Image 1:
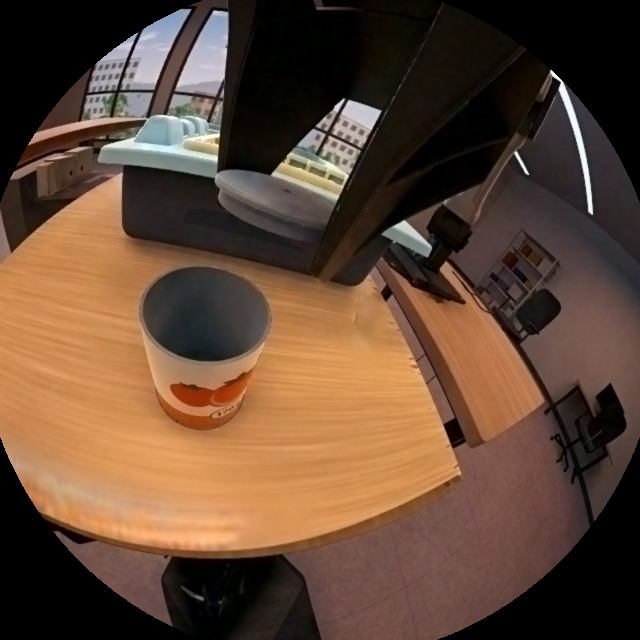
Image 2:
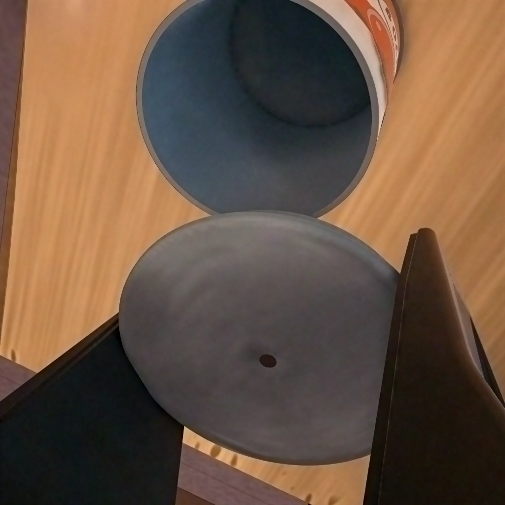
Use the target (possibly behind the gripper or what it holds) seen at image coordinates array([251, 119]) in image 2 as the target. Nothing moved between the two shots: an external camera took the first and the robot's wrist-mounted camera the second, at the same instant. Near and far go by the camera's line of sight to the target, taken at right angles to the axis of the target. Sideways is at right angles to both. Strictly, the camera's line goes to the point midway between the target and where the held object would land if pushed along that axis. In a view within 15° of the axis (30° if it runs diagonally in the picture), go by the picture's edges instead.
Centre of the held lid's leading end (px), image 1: (279, 211)
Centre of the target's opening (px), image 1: (206, 305)
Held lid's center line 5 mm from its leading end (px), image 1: (285, 198)
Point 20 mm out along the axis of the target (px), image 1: (215, 252)
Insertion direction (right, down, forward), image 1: [-0.42, 0.67, 0.61]
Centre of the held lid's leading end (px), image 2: (278, 327)
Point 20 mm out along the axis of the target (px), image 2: (216, 164)
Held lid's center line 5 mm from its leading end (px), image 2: (271, 350)
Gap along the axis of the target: 29 mm
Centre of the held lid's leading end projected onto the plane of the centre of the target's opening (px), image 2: (313, 233)
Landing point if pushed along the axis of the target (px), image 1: (254, 279)

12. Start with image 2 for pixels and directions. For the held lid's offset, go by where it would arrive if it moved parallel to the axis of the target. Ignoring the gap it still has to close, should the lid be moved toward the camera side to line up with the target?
Yes

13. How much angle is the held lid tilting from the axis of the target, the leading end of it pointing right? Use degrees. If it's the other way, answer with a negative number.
-2.0

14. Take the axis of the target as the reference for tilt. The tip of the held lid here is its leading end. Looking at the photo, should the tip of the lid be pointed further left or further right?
It should be pointed further right.
